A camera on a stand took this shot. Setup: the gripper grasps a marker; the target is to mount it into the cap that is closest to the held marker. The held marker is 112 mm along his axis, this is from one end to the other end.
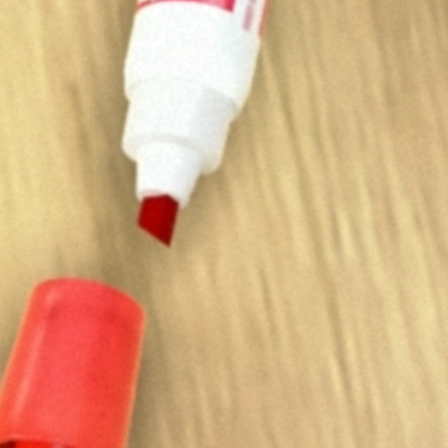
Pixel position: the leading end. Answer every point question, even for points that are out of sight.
[156, 245]

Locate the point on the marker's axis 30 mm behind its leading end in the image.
[200, 36]

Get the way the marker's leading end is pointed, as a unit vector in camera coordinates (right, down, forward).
[-0.22, 0.90, -0.37]

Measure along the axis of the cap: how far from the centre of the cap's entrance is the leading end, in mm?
6.4 mm

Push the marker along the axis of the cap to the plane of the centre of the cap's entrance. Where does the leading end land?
[146, 290]

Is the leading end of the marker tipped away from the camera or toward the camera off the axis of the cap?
away

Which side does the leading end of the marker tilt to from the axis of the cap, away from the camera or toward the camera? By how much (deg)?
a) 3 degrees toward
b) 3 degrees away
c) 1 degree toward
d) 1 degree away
b

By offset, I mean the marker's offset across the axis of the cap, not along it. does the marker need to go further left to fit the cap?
yes

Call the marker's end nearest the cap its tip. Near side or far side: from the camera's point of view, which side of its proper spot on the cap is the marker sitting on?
Near side

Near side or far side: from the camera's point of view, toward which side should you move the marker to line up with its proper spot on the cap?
Far side
